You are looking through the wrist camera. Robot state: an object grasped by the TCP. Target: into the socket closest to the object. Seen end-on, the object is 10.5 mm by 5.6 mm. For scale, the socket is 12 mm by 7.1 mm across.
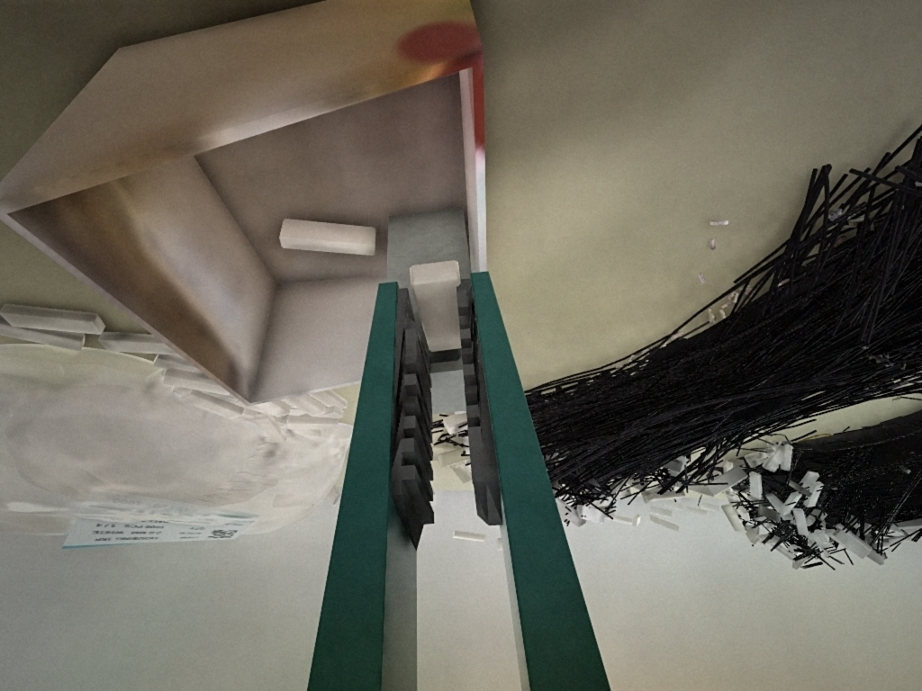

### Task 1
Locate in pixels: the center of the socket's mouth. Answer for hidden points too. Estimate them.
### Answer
(439, 351)
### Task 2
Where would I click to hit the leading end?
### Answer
(447, 342)
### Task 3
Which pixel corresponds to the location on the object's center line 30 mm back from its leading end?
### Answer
(435, 277)
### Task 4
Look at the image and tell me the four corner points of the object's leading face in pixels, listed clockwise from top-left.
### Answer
(428, 335), (464, 331), (467, 348), (429, 353)
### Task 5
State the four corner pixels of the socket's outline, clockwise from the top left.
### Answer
(418, 343), (459, 338), (461, 360), (418, 364)
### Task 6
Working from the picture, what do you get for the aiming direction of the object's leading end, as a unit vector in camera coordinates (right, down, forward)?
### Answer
[0.05, 0.45, 0.89]
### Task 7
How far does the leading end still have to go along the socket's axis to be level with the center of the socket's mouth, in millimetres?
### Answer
1 mm
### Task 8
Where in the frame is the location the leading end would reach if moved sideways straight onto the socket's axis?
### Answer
(438, 349)
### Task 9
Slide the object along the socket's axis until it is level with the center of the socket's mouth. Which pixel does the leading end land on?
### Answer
(447, 344)
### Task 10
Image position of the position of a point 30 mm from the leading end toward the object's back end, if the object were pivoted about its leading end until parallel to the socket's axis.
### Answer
(431, 268)
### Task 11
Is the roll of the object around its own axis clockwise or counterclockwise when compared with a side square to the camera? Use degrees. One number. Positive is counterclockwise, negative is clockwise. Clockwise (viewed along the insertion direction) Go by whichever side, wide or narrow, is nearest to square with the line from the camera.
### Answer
-4
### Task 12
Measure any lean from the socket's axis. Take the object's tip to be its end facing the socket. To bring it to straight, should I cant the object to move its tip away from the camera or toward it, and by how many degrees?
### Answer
Tip toward the camera, 5°
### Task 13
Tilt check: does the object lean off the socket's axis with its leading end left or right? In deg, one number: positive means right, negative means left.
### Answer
-1
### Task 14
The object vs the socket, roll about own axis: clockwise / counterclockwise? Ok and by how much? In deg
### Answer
Counterclockwise, 1°
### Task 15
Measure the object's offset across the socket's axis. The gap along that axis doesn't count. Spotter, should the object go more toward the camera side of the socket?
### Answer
Yes
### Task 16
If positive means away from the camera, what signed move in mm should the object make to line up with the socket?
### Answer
-2 mm
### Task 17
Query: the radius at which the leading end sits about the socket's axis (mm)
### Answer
3 mm
